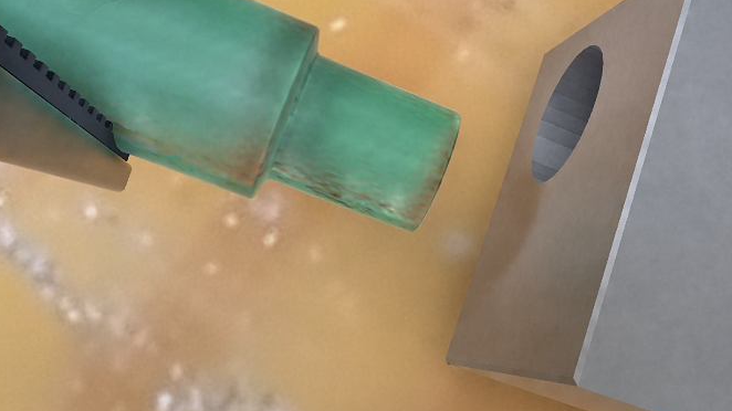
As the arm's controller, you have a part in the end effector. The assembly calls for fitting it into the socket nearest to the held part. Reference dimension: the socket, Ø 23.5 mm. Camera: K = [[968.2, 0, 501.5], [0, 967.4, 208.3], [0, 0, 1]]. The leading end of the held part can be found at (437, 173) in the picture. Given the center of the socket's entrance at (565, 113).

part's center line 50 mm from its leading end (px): (111, 47)
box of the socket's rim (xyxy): [531, 45, 603, 182]
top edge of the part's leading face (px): (461, 112)
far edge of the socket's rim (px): (545, 109)
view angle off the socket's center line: 73°
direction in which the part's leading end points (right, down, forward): [0.91, 0.35, 0.21]

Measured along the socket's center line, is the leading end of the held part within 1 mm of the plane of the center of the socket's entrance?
no
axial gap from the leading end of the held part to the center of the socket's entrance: 16.2 mm
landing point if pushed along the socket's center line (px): (531, 210)
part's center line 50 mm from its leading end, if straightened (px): (108, 43)

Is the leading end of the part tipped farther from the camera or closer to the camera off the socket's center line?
closer

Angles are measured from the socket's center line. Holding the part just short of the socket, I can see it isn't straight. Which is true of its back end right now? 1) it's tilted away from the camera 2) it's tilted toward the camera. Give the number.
1

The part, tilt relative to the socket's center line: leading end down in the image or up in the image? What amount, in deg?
up, 1°

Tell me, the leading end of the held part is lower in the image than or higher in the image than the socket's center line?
lower

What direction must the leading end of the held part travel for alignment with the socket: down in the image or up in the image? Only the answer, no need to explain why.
up
